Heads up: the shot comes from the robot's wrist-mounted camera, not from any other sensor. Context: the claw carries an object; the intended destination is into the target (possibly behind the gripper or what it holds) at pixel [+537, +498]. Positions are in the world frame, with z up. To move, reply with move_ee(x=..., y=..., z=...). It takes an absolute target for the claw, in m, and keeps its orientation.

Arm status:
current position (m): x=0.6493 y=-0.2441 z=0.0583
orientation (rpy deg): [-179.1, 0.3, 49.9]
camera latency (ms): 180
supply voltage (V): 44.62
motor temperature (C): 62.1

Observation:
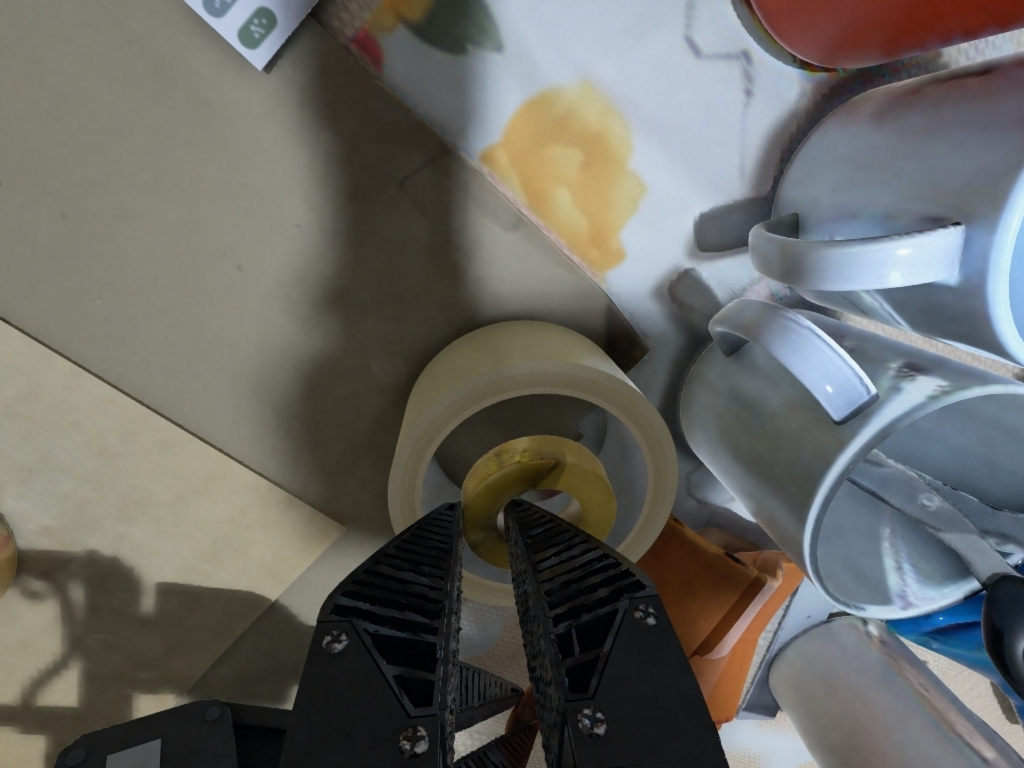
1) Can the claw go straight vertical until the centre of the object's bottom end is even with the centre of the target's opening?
move_ee(x=0.6493, y=-0.2441, z=0.0545)
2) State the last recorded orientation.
[-179.1, 0.3, 49.9]
